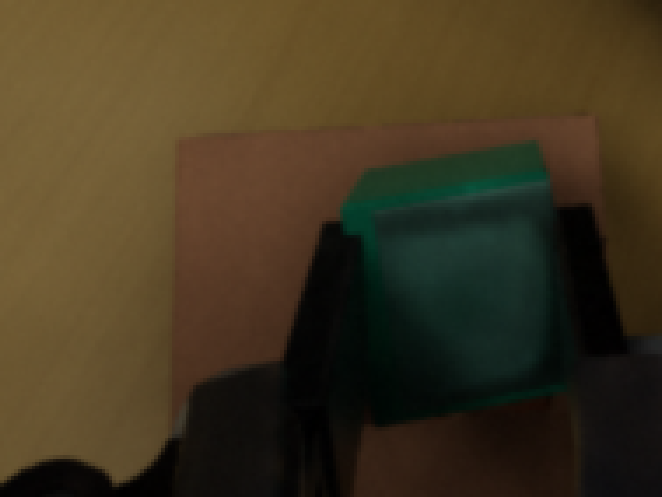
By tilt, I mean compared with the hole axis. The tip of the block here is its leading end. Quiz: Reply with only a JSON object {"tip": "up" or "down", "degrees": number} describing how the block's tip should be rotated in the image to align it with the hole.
{"tip": "down", "degrees": 8.6}
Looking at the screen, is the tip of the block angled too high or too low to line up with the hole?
Too high
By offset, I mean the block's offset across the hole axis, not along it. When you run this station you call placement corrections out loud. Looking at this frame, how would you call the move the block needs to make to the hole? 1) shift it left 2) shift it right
1
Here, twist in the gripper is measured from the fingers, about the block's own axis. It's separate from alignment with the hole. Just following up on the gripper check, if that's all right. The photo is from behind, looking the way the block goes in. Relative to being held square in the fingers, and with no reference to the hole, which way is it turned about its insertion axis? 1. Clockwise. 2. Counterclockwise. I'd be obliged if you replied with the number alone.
2
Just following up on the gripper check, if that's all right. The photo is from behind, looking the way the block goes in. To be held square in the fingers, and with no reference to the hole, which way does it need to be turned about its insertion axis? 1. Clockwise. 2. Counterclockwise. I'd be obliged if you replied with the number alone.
1
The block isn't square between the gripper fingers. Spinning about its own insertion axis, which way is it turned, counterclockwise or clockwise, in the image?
counterclockwise
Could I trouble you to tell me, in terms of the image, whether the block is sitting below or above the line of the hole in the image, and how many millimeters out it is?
Above, 13.5 mm
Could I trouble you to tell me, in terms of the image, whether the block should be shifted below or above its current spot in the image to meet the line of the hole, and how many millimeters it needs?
Below, 13.5 mm
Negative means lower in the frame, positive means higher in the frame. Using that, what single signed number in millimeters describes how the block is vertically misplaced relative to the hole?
+13.5 mm
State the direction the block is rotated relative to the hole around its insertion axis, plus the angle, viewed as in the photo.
counterclockwise, 6.7°
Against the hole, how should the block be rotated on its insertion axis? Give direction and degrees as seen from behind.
Clockwise 6.7°
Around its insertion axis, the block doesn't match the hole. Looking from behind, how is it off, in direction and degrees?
Counter-clockwise by 6.7°
